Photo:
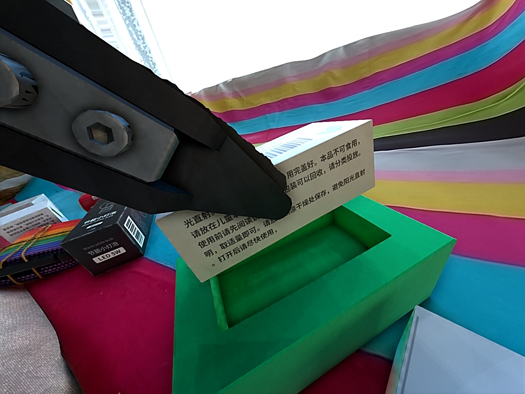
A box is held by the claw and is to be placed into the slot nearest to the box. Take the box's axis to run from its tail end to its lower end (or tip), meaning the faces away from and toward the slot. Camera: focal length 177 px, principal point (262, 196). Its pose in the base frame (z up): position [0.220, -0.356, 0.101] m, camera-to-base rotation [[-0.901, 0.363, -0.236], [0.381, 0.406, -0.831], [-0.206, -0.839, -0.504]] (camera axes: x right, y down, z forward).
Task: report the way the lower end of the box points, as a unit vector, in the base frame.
[-0.09, 0.09, -0.99]

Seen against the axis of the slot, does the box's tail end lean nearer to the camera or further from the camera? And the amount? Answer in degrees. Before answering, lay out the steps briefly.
Lower end at (278, 212)
10 mm back along its center line: (271, 192)
If it were straight, that would be at (274, 192)
The difference has a component of 0.6 px further from the camera
At about 1.2 px/mm, that's 0.6 / 1.2 = 0.5 mm
Its tail end leans asin(0.5 / 10) = 3° that way, so its lower end points nearer to the camera
So: 3° further

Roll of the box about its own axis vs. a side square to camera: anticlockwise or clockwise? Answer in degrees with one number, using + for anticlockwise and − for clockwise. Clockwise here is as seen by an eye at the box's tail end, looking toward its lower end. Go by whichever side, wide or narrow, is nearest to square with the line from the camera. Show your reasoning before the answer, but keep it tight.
Across its lower end, its midline runs from (199, 253) to (344, 177)
Square to the camera, that would run from (201, 238) to (358, 184)
So it's rolled about 15° anticlockwise
So: 15

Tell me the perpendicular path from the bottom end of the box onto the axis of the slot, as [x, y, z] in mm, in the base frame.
[-0.3, 8.8, 0.0]

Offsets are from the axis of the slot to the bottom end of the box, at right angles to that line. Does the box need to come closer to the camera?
Yes.

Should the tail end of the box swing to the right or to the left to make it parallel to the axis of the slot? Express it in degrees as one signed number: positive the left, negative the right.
-7

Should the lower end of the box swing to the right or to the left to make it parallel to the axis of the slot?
left

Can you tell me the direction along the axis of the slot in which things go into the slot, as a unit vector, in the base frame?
[0.00, 0.00, -1.00]
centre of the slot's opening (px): (293, 247)
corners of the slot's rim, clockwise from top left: (206, 258), (333, 200), (393, 235), (219, 334)
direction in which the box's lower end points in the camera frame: [0.32, 0.84, 0.45]
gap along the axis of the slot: 14.6 mm
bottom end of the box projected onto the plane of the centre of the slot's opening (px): (283, 236)
